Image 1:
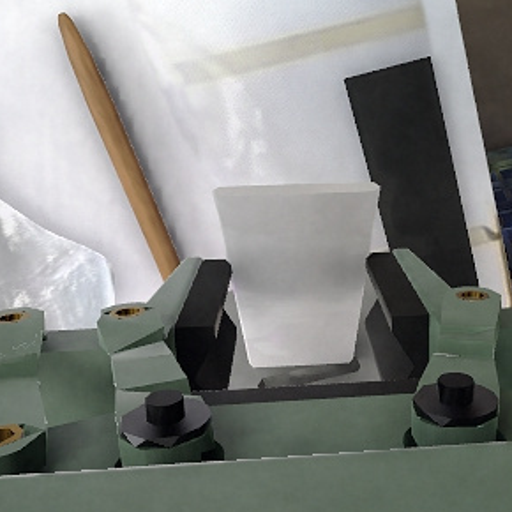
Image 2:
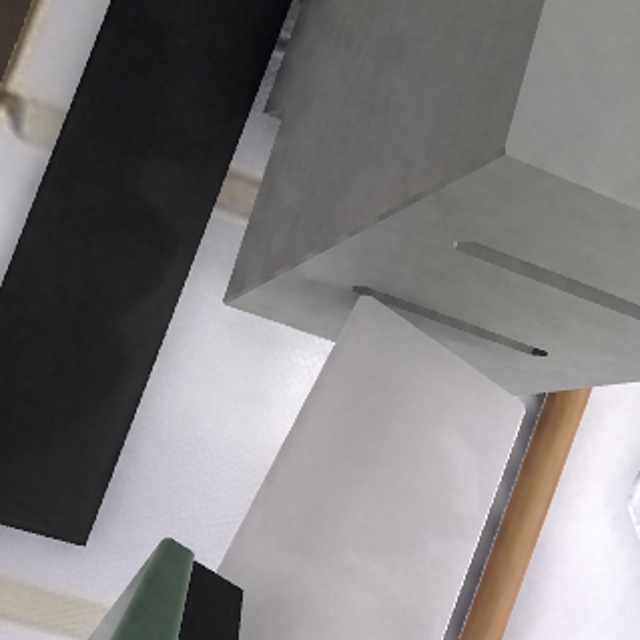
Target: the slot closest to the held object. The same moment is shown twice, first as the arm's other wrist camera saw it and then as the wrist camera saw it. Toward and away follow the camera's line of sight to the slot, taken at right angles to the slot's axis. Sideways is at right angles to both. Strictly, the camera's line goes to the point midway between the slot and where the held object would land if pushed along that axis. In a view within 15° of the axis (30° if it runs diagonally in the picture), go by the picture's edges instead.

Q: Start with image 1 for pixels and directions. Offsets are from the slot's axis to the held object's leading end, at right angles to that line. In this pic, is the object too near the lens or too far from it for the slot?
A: Too far
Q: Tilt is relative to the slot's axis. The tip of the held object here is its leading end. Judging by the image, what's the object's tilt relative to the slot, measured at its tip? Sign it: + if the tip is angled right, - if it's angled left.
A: -7°
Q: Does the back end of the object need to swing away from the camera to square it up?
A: Yes
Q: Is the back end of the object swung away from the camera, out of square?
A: No
